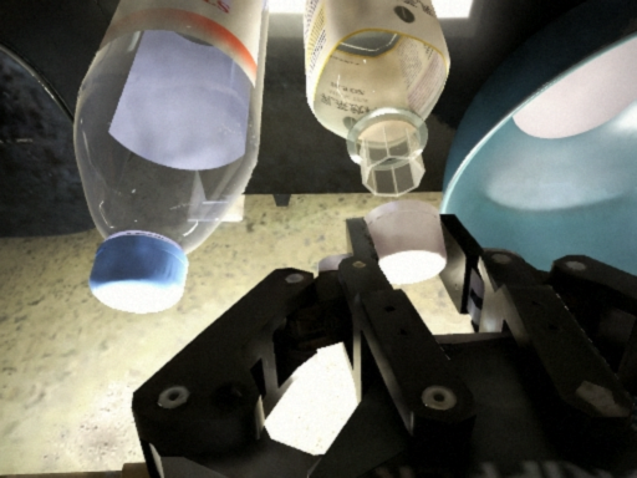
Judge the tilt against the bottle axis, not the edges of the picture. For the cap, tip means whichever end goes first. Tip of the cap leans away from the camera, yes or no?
No

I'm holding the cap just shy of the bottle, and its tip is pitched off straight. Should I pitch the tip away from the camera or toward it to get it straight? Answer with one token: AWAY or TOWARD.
AWAY

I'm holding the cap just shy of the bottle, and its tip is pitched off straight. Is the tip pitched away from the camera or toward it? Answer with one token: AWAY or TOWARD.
TOWARD

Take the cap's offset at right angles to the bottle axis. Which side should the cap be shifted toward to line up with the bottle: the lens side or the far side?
the lens side

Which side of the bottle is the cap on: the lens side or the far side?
the far side
